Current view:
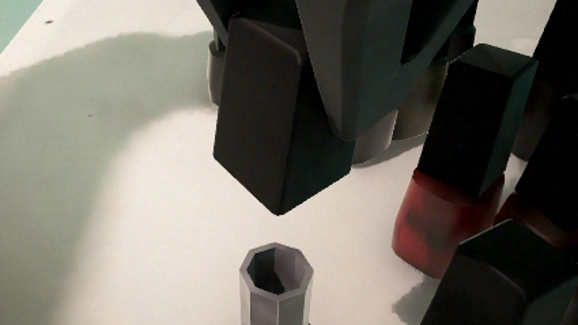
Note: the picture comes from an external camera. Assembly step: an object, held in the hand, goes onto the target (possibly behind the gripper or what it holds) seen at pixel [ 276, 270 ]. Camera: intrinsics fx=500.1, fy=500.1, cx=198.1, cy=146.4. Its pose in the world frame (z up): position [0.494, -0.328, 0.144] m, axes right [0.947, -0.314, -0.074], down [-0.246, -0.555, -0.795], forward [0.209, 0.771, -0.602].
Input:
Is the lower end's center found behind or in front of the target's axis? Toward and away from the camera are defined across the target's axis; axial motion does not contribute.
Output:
behind

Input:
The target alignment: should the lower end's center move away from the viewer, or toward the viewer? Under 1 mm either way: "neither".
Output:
toward

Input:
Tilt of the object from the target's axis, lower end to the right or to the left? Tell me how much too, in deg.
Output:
left, 5°

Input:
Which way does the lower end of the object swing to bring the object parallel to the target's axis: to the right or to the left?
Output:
right

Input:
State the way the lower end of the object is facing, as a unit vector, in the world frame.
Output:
[-0.03, 0.13, -0.99]

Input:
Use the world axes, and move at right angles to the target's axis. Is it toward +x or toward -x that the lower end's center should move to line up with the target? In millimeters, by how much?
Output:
-x, 4 mm

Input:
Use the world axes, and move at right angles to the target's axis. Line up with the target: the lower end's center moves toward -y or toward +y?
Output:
-y

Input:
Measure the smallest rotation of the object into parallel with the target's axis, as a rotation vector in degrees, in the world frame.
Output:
[-8, -2, 0]

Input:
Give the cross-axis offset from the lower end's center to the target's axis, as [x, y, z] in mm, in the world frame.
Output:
[-4.0, -7.4, 0.0]

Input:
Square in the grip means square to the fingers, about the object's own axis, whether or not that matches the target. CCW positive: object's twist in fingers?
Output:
-3°

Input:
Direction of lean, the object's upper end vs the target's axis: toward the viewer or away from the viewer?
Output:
toward

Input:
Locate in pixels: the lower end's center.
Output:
[280, 162]

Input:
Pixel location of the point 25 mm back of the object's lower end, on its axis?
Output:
[298, 51]

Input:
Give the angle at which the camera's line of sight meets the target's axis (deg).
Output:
39°

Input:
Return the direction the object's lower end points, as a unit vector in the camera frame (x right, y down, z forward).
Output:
[0.00, 0.72, 0.69]

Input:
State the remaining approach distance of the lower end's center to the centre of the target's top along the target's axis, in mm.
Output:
22 mm

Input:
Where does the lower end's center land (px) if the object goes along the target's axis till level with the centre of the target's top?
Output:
[278, 239]

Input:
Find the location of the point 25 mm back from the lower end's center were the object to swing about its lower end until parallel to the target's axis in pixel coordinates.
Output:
[284, 42]
